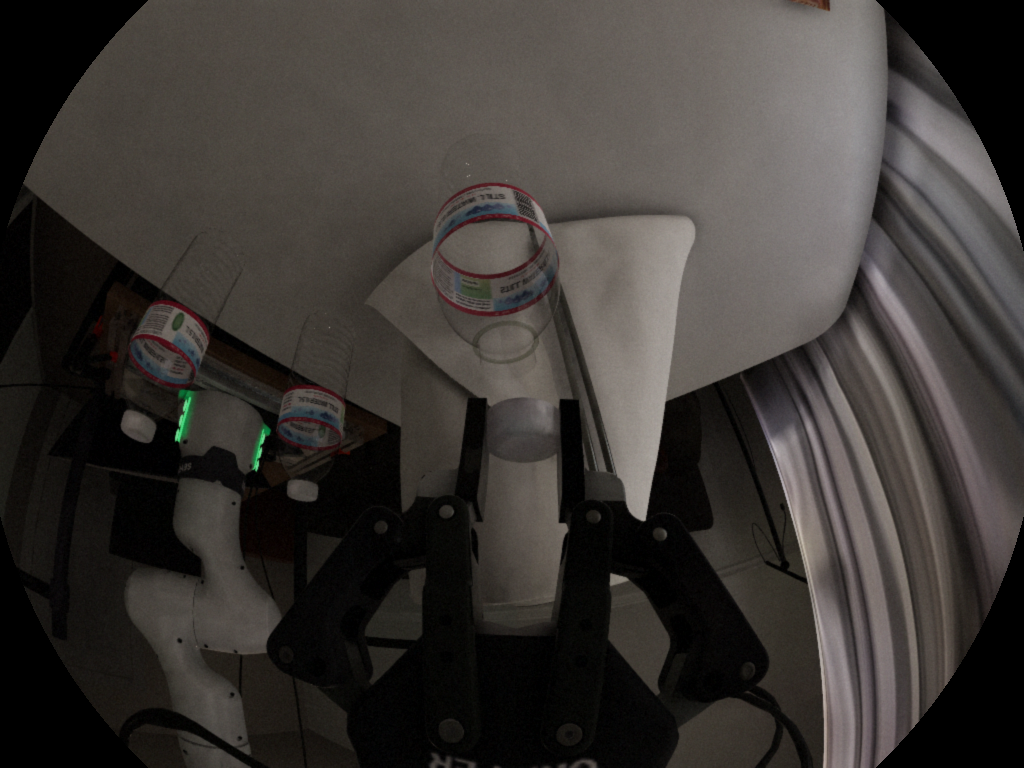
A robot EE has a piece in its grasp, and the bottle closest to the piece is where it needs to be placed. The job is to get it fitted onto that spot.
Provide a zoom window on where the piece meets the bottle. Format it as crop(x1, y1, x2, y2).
crop(450, 310, 620, 480)
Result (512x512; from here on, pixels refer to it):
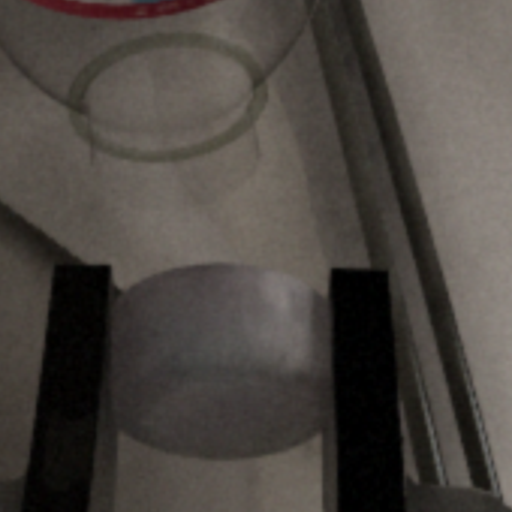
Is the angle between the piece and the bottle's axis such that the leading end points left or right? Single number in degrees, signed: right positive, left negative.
8
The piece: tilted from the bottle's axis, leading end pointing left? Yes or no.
No
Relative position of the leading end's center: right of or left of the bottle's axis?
Right
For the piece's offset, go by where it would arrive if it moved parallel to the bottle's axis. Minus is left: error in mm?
3 mm
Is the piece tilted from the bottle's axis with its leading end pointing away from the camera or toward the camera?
Away
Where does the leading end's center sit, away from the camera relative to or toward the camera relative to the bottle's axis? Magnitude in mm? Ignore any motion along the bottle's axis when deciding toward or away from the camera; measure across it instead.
Away, 1 mm
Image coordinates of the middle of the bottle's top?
(176,164)
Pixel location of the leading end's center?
(221,328)
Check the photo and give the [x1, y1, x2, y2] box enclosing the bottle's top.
[92, 111, 259, 211]
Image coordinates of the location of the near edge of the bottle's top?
(168,112)
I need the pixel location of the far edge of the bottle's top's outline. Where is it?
(184,210)
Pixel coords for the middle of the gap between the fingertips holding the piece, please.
(223,321)
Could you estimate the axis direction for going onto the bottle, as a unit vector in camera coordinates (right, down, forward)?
[-0.12, -0.84, 0.53]
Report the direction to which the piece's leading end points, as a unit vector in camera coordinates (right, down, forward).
[0.03, -0.80, 0.61]
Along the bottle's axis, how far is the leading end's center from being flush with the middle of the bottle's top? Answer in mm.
24 mm
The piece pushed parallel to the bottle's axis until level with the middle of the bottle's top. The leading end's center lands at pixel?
(196,164)
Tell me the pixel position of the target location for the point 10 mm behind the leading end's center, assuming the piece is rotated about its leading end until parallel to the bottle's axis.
(232,403)
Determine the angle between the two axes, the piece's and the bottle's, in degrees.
10°
